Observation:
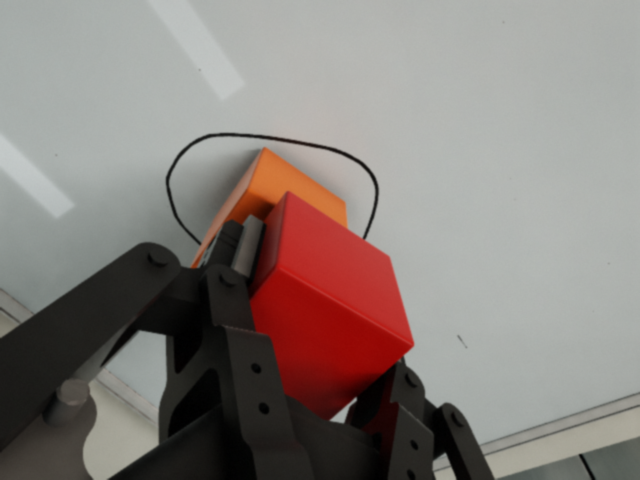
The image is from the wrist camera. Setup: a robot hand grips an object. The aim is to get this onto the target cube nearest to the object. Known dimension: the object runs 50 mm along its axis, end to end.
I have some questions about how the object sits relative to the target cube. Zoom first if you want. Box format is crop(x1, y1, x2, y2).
crop(120, 90, 480, 450)
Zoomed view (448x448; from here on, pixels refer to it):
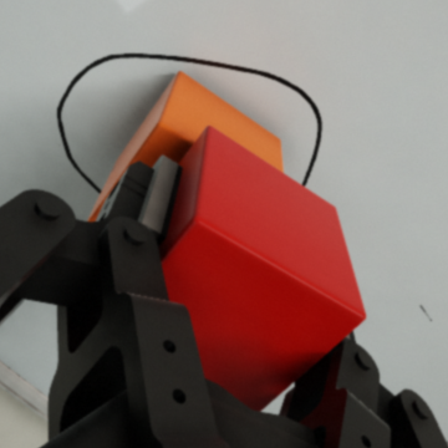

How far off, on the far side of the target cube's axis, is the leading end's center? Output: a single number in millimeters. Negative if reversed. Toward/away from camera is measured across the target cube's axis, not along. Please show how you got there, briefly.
Leading end at (229, 221), target cube at (183, 218)
Gap along the axis ≈ 3.8 mm
Pushed straight on, it lands at (230, 214)
Its miss has a component of 10.2 px closer to the camera
Scale that way ≈ 2.45 px/mm
Offset = 10.2 / 2.45 = 4.2 mm
=> -4.2

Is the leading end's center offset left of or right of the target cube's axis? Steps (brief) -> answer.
Leading end at (229, 221), target cube at (183, 218)
Gap along the axis ≈ 3.8 mm
Pushed straight on, it lands at (230, 214)
Its miss has a component of 45.3 px right
Scale that way ≈ 3.0 px/mm
Offset = 45.3 / 3.0 = 15.1 mm
=> Right

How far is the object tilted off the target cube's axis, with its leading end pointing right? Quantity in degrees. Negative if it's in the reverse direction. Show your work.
Leading end at (229, 221)
50 mm back along its center line: (224, 335)
If it were straight, that would be at (219, 339)
The difference has a component of 4.2 px right
At about 4.08 px/mm, that's 4.2 / 4.08 = 1.0 mm
Its tail end leans asin(1.0 / 50) = 1° that way, so its leading end points left
=> -1

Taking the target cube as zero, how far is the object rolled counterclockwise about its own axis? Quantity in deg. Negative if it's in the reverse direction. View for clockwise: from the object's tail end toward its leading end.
0
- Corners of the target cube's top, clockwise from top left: (158, 123), (288, 206), (204, 295), (82, 229)
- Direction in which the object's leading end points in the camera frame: [-0.01, -0.50, 0.86]
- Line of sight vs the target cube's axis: 36°
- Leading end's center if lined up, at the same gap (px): (182, 224)
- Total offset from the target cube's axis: 15.7 mm
